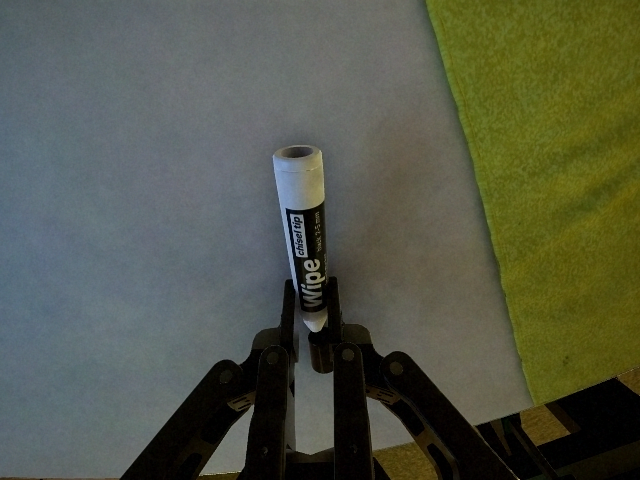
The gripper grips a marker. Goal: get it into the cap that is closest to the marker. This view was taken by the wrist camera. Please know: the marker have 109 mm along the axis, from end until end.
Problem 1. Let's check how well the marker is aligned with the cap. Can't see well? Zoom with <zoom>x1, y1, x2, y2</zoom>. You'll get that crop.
<zoom>250, 250, 370, 370</zoom>
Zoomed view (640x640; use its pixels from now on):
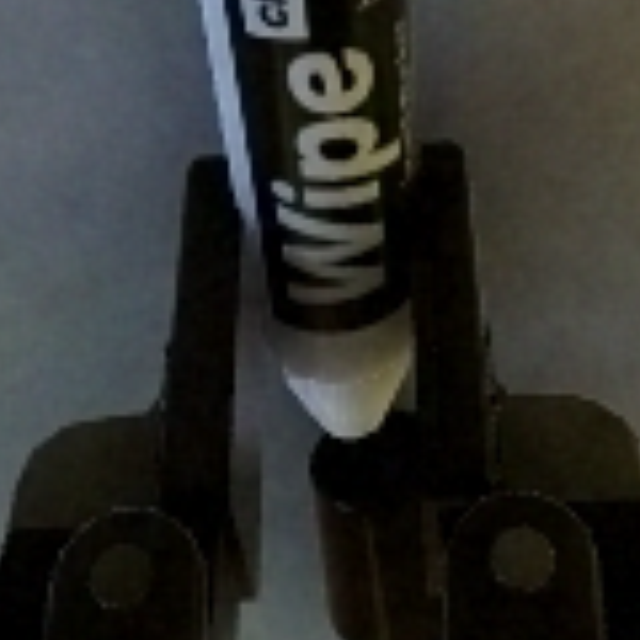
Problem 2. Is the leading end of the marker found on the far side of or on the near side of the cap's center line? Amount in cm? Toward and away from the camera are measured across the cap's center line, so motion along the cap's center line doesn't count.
far side, 0.03 cm
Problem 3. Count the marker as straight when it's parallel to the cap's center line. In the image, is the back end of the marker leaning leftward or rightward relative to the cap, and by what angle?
Rightward, 3°
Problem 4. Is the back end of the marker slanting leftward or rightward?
It slants rightward.
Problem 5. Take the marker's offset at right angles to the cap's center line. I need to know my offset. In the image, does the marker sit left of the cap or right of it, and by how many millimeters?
Left of it, 1.7 mm
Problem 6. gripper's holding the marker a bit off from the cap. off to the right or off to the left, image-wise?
to the left
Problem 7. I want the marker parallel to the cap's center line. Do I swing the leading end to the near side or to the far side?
near side
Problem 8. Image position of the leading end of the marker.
(351, 408)
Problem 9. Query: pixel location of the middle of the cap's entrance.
(375, 456)
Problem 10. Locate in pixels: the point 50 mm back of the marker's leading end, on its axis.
(318, 98)
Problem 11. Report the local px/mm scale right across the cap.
8.4
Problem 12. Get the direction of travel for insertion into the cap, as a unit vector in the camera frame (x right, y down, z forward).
[0.15, 0.91, 0.38]
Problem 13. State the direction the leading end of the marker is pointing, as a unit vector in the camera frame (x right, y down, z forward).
[0.05, 0.80, 0.60]
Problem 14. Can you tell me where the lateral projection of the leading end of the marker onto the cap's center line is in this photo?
(365, 406)
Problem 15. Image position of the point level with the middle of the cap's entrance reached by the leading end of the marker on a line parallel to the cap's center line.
(361, 457)
